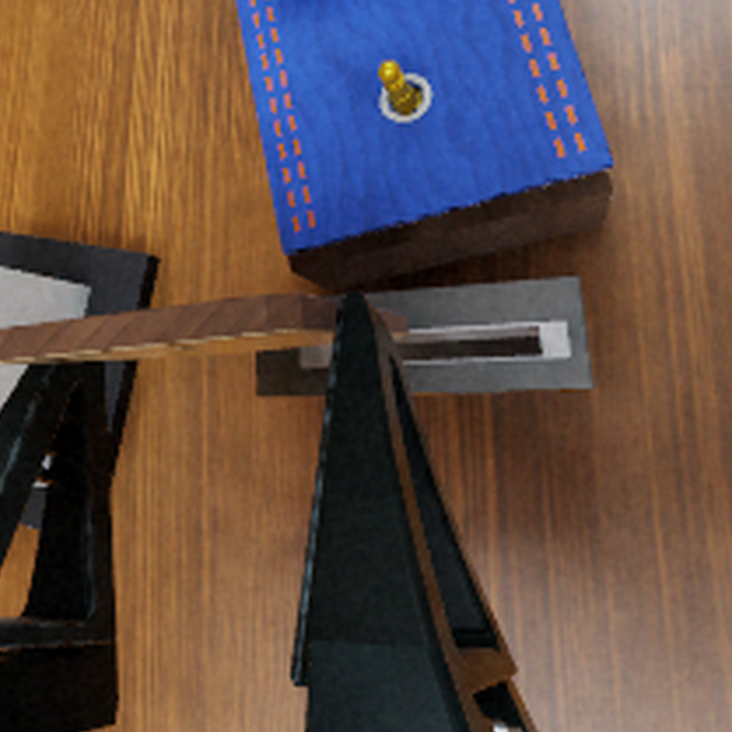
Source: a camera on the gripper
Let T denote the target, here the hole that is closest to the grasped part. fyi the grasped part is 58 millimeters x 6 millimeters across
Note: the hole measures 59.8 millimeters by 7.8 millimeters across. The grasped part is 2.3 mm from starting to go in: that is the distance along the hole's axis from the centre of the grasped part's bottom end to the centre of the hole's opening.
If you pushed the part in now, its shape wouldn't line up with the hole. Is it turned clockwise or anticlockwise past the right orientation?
It's turned anticlockwise past it.
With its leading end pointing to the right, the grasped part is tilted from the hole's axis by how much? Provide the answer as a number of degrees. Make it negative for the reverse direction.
-1
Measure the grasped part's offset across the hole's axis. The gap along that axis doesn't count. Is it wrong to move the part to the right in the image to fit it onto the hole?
No
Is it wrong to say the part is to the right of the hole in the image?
Yes
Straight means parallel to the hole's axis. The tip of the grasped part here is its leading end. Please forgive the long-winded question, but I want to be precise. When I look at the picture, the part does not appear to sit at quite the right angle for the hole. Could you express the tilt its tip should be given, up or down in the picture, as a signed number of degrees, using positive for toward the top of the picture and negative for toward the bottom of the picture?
-4°
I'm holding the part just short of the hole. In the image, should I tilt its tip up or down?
Down
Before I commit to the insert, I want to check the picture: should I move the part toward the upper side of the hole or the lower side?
Move it toward the lower side in the picture.
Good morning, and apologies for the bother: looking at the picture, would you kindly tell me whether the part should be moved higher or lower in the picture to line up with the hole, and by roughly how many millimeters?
Lower, by 4 mm
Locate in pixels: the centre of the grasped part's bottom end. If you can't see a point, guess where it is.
(309,335)
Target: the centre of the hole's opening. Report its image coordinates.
(423,346)
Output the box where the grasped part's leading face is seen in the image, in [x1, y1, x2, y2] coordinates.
[226, 315, 402, 354]
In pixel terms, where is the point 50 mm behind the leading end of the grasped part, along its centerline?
(244,334)
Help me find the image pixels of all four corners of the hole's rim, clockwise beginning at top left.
(319,338), (539,325), (542,355), (320,364)
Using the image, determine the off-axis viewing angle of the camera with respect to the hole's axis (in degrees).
10 deg
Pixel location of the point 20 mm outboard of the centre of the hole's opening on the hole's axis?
(410,341)
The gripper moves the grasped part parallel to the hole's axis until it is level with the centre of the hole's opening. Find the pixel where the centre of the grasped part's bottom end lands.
(312,336)
